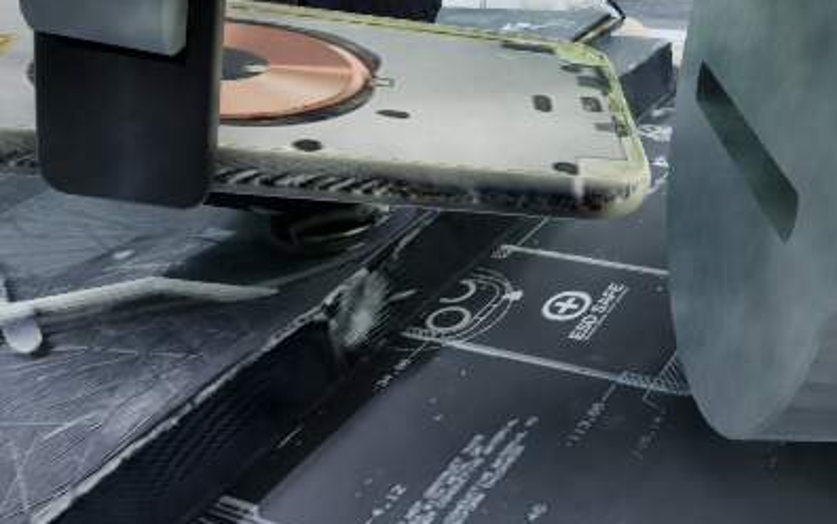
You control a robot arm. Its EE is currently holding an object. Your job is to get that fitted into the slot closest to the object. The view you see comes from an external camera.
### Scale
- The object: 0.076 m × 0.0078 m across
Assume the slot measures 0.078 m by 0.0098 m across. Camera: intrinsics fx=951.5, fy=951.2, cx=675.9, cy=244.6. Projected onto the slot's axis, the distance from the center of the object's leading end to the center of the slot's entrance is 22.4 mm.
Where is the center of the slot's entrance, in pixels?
[737, 138]

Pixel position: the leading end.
[628, 122]

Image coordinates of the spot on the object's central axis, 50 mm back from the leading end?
[364, 93]

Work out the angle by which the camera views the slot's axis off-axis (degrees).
73°

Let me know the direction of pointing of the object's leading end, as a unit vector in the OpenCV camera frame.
[0.97, 0.07, 0.25]

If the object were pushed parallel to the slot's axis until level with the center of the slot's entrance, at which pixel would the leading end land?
[736, 133]

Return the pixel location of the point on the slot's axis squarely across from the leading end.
[629, 127]

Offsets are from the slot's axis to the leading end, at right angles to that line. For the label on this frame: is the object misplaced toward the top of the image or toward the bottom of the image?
Top

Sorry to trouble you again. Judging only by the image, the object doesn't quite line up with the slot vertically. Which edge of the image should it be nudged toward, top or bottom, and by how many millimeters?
Bottom, 1.1 mm

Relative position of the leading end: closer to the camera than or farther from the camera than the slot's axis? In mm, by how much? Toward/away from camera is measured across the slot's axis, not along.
Farther, 1.5 mm
